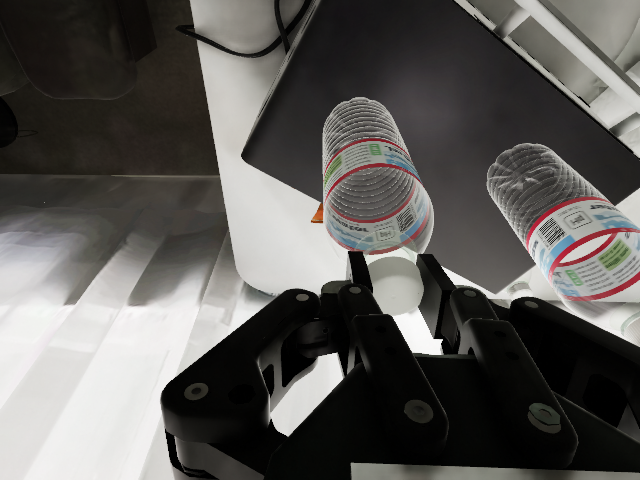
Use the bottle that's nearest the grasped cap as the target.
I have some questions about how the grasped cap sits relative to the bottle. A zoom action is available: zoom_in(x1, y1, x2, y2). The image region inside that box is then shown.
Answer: zoom_in(340, 220, 440, 320)
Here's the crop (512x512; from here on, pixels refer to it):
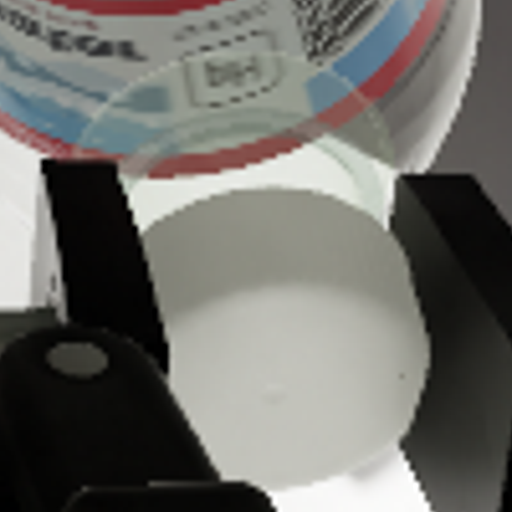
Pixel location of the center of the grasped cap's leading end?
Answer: [254, 303]
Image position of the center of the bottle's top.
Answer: [239, 231]
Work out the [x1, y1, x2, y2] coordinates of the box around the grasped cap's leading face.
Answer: [101, 186, 410, 408]
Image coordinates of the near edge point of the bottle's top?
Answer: [216, 120]
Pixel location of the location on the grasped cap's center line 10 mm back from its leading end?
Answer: [271, 384]
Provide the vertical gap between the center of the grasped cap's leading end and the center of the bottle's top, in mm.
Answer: 13
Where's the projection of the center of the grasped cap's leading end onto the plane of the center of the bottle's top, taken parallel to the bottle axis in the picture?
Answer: [234, 205]
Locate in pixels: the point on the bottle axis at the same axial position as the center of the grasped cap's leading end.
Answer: [259, 329]
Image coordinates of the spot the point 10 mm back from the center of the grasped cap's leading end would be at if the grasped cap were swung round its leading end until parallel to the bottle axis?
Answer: [271, 385]
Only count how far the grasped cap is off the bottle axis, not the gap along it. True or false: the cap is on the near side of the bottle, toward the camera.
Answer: True
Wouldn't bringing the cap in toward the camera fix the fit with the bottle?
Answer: No
